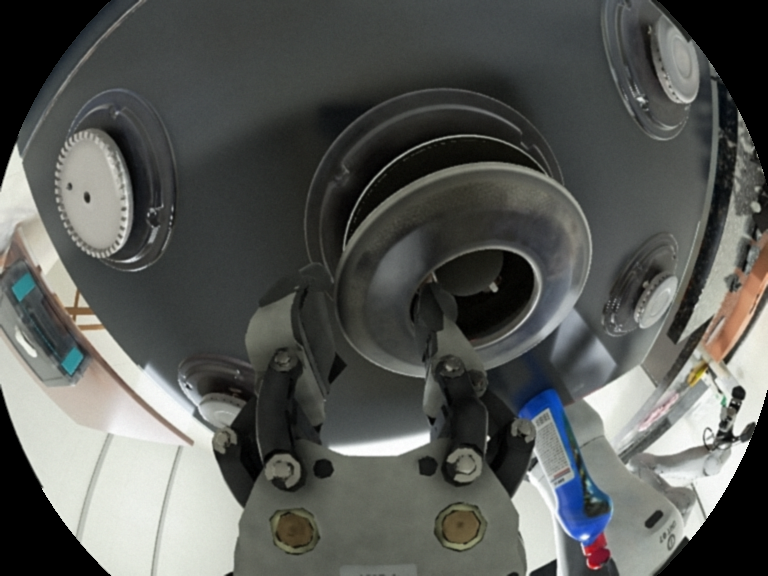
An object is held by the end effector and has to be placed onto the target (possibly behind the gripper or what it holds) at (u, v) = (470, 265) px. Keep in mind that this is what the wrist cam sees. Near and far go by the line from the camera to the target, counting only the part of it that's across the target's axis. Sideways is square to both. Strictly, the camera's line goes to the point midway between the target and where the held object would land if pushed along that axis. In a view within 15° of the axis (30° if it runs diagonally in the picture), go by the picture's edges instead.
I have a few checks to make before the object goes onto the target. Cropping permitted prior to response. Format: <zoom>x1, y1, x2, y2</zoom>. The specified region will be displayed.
<zoom>230, 80, 620, 470</zoom>
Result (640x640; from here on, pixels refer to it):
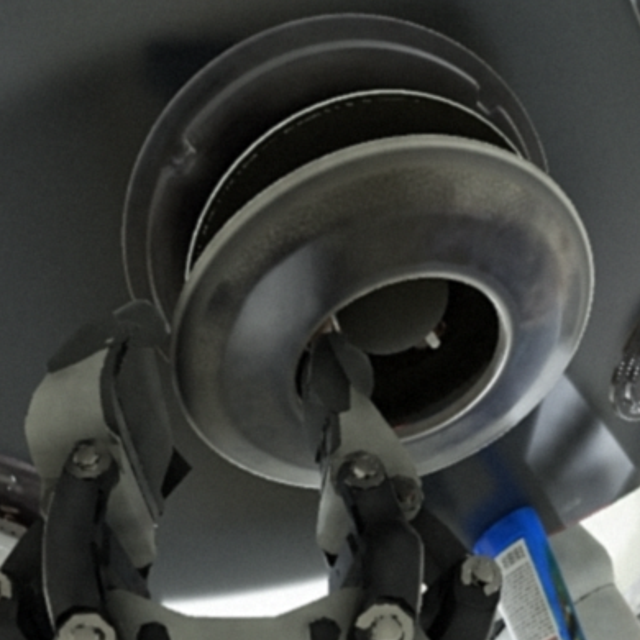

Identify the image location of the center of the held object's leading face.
[401, 362]

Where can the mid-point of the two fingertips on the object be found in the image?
[236, 354]

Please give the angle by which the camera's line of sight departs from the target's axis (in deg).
37

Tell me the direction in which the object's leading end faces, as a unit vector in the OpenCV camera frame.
[-0.05, -0.65, 0.76]

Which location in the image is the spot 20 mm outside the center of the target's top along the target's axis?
[416, 339]

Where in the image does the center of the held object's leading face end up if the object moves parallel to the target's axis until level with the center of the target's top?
[381, 326]

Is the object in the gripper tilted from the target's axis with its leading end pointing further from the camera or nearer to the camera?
nearer

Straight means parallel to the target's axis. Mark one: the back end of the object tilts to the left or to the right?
left

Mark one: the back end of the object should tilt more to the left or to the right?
right

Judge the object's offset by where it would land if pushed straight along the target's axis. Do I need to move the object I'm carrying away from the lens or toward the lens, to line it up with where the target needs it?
I need to move it toward the lens.

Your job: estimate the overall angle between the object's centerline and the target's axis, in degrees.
7
